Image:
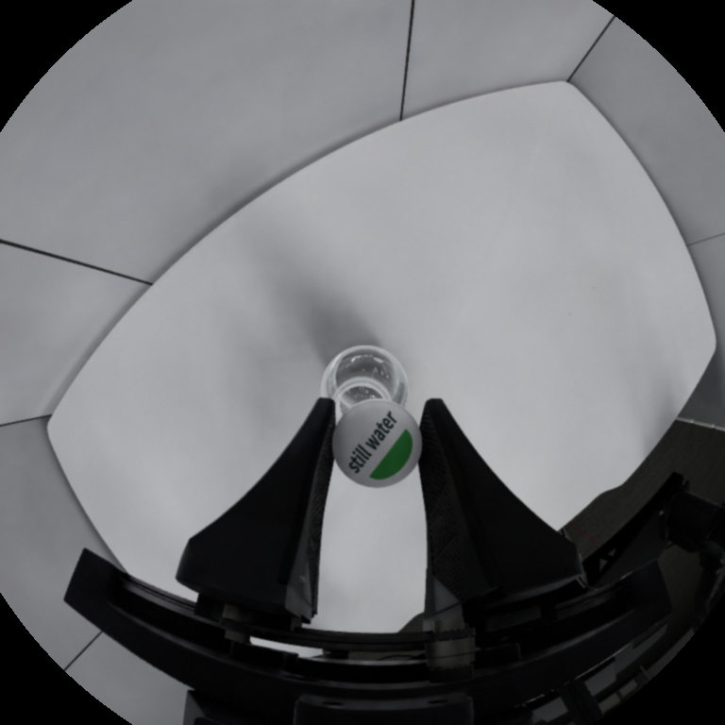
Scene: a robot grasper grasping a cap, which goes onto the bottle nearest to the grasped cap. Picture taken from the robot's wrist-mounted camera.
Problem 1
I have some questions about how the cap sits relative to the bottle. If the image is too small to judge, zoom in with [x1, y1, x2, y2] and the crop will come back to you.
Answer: [310, 350, 490, 530]
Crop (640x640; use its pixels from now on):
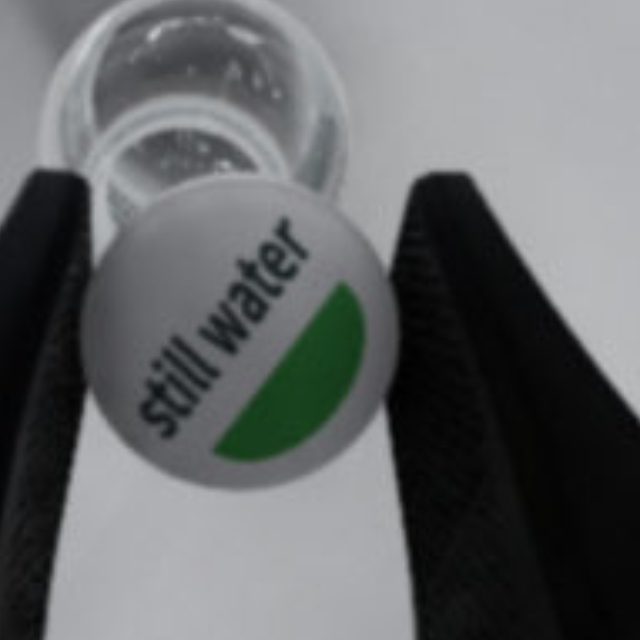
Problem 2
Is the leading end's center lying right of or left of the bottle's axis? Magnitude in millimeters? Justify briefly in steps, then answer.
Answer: Leading end at x=238, y=320, bottle at x=182, y=221
Gap along the axis ≈ 14.1 mm
Pushed straight on, it lands at x=235, y=285
Its miss has a component of 53.4 px right
Scale that way ≈ 8.48 px/mm
Offset = 53.4 / 8.48 = 6.3 mm
So: Right, 6.3 mm
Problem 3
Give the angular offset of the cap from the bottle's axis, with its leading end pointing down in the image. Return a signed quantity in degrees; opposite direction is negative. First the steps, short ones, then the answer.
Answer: Leading end at x=238, y=320
10 mm back along its center line: x=239, y=336
If it were straight, that would be at x=240, y=349
The difference has a component of 12.8 px up in the image
At about 9.81 px/mm, that's 12.8 / 9.81 = 1.3 mm
Its tail end leans asin(1.3 / 10) = 7° that way, so its leading end points down in the image
So: +7
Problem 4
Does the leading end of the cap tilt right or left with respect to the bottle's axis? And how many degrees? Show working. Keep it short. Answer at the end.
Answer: Leading end at x=238, y=320
10 mm back along its center line: x=239, y=336
If it were straight, that would be at x=240, y=349
The difference has a component of 0.7 px left
At about 10.4 px/mm, that's 0.7 / 10.4 = 0.1 mm
Its tail end leans asin(0.1 / 10) = 1° that way, so its leading end points right
So: Right, 1°
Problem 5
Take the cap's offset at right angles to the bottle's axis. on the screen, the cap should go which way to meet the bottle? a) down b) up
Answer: b
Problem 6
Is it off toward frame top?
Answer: No
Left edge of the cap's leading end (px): x=90, y=318
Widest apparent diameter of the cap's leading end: 296 px
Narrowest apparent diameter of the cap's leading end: 288 px
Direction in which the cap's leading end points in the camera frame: [0.03, 0.10, 0.99]
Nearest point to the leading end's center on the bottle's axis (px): x=178, y=248
